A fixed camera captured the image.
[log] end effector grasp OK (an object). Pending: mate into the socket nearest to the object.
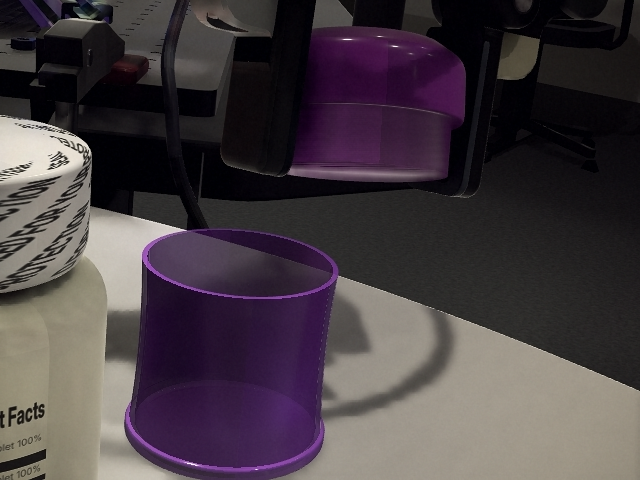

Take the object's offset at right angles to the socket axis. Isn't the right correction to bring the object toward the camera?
Yes
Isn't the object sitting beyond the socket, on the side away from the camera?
Yes
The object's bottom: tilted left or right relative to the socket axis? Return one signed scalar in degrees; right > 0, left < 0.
3
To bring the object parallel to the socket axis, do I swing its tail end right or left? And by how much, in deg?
Right, 3°
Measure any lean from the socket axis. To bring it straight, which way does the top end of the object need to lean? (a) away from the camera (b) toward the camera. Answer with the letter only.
b
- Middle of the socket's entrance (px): (241, 261)
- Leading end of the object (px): (356, 172)
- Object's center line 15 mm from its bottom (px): (360, 104)
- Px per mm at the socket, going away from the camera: 1.6
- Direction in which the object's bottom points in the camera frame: [-0.05, 1.00, -0.04]
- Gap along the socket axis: 21.9 mm
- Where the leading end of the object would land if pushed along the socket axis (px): (344, 265)
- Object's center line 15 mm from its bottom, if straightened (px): (365, 105)
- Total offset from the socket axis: 23.7 mm
